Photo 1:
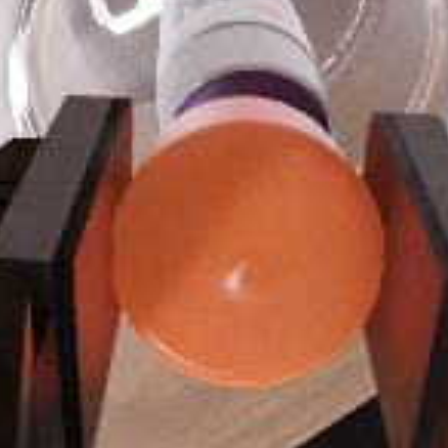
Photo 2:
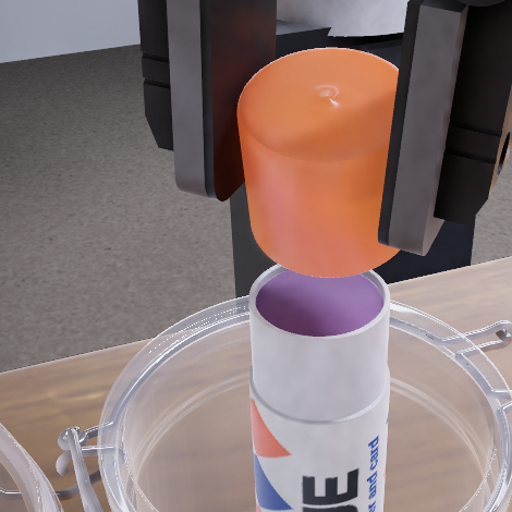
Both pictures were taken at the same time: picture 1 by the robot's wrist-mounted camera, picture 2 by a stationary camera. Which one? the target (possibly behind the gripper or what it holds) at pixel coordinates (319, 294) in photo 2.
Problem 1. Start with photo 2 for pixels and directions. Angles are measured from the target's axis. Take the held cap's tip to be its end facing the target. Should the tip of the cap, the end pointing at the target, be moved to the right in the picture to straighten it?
No
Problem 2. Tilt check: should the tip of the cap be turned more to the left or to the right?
left
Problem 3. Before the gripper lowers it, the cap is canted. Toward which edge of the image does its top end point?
Left
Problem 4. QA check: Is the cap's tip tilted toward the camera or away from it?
The tip is tilted 15° away from the camera.
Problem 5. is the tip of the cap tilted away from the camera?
yes
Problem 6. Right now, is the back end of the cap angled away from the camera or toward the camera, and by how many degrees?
Toward the camera, 15 degrees
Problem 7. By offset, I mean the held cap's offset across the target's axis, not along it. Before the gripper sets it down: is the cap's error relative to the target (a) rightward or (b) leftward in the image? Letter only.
a
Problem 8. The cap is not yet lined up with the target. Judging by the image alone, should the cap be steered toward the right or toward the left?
Toward the left
